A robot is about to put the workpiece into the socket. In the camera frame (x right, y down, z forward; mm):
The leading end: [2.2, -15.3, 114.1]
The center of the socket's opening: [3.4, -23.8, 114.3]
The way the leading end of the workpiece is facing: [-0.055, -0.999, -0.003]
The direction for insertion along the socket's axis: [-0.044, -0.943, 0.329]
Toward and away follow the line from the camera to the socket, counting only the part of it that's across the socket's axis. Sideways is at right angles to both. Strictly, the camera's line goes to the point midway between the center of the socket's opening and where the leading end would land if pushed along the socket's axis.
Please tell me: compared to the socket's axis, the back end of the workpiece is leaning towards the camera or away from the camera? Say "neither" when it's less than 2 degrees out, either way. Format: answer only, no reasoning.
away
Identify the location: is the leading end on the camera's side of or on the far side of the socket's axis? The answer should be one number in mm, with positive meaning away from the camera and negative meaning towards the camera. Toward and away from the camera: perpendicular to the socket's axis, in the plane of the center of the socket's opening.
2.5
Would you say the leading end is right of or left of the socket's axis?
left
